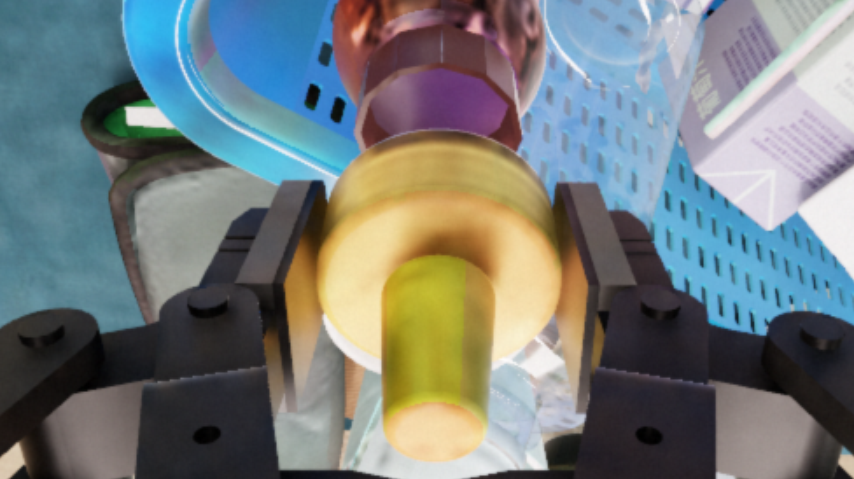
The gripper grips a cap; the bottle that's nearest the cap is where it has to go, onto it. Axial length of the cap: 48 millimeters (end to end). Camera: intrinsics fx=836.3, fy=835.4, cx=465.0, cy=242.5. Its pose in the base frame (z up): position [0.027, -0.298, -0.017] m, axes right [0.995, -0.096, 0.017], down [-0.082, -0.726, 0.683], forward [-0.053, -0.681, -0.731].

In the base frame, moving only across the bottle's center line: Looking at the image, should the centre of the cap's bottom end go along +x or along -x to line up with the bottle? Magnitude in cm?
0.1 cm -x

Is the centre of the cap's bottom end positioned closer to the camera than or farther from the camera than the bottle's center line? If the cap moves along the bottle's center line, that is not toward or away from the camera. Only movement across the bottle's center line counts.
closer

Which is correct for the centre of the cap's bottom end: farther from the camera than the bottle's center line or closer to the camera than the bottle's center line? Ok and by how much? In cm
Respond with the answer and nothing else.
0.2 cm closer

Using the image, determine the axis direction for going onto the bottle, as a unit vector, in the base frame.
[0.00, 0.00, -1.00]

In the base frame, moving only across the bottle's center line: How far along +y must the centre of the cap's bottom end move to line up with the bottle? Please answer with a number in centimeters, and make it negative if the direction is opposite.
-0.2

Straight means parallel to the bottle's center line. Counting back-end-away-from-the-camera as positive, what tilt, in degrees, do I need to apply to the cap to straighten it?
3 degrees

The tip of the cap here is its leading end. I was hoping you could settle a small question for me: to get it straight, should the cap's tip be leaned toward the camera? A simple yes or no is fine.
Yes

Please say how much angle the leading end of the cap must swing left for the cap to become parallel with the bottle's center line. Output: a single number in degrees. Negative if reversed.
1
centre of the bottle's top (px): (438, 135)
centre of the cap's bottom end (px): (440, 220)
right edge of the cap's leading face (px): (551, 222)
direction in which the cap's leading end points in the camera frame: [-0.01, -0.64, 0.77]
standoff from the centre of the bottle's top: 3.0 cm
